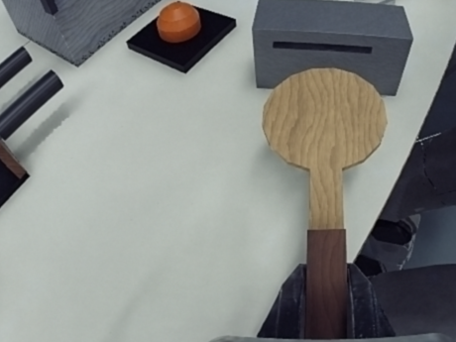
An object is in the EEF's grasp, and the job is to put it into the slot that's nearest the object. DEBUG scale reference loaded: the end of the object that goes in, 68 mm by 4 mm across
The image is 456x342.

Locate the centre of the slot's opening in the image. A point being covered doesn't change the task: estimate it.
(322, 47)

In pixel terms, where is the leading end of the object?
(322, 70)

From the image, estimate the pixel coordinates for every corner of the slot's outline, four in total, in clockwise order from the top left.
(272, 41), (372, 47), (371, 53), (272, 48)

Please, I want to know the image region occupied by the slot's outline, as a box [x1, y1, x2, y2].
[272, 41, 372, 53]

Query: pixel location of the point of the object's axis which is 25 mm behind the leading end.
(324, 102)

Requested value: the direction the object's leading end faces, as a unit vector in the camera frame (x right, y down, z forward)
[0.05, -0.82, 0.58]

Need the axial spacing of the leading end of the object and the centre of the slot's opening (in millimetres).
36.2 mm

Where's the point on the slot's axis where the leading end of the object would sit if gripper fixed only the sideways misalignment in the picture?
(322, 83)

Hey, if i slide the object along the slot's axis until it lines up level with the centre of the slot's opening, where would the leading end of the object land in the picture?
(322, 33)

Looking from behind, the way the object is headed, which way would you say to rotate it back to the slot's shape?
Clockwise.

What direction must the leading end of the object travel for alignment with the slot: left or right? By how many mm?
Left, 0.2 mm

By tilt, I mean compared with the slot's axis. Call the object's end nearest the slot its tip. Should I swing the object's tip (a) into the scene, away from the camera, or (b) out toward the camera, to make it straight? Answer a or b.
a

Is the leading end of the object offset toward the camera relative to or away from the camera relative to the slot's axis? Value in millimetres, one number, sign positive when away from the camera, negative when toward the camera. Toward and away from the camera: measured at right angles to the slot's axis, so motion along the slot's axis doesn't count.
-11.8

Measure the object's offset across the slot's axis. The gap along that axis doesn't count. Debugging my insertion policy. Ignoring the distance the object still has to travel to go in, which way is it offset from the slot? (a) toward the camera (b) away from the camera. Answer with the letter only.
a

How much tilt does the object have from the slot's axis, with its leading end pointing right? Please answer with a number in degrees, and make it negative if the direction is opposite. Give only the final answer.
-2

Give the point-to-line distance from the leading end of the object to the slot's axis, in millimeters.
11.8 mm
